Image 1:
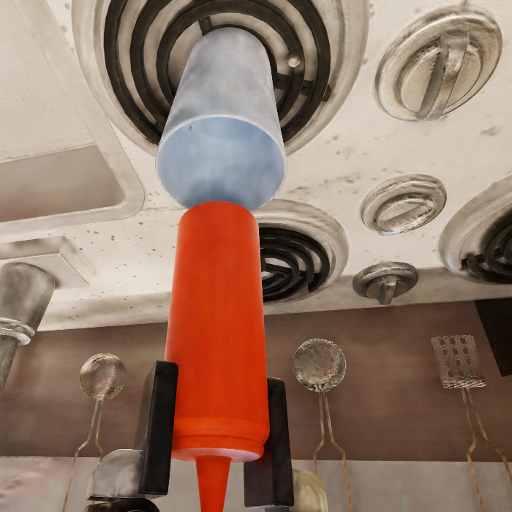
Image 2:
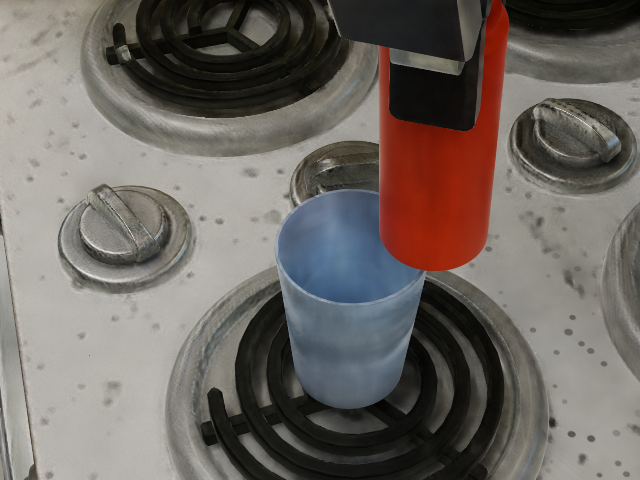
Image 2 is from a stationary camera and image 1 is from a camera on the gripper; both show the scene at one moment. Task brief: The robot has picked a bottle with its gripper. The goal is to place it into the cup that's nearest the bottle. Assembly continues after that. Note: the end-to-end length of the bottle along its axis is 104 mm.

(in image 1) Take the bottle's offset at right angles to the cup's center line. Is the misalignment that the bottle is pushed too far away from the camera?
Yes

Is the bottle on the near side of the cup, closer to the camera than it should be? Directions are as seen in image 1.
No

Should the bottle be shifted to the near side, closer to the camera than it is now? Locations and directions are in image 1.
Yes
